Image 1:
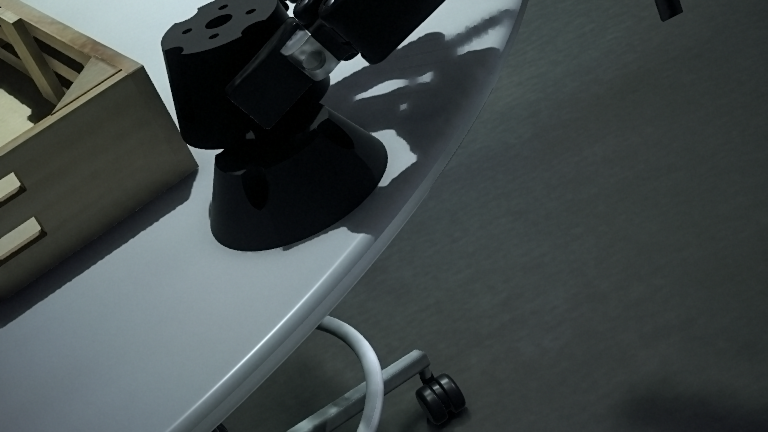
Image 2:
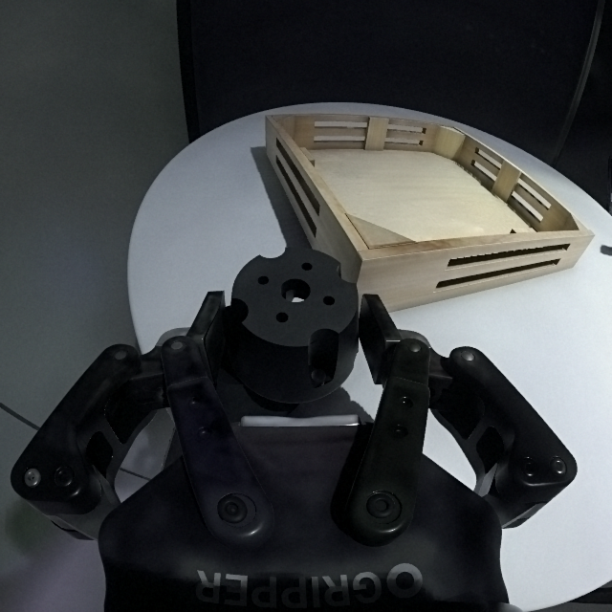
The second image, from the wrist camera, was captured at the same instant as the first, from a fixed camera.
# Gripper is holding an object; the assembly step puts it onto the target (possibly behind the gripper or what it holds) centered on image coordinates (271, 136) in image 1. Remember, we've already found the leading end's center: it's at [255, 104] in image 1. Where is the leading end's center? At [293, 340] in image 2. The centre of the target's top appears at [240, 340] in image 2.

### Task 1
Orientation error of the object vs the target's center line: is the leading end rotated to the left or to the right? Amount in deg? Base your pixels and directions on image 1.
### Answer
3 deg left
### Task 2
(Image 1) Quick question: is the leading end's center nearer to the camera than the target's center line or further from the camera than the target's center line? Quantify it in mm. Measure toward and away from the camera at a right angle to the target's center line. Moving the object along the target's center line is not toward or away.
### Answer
25.8 mm further
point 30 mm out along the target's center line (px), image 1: [237, 70]
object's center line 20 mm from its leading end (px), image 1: [236, 60]
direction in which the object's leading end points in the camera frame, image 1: [0.33, 0.81, 0.50]
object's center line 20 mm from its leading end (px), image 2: [294, 316]
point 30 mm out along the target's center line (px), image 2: [231, 300]
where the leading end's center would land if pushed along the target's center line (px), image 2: [292, 343]
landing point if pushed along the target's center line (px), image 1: [258, 111]
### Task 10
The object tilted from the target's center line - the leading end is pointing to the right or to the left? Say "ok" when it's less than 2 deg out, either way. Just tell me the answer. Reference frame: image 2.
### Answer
ok
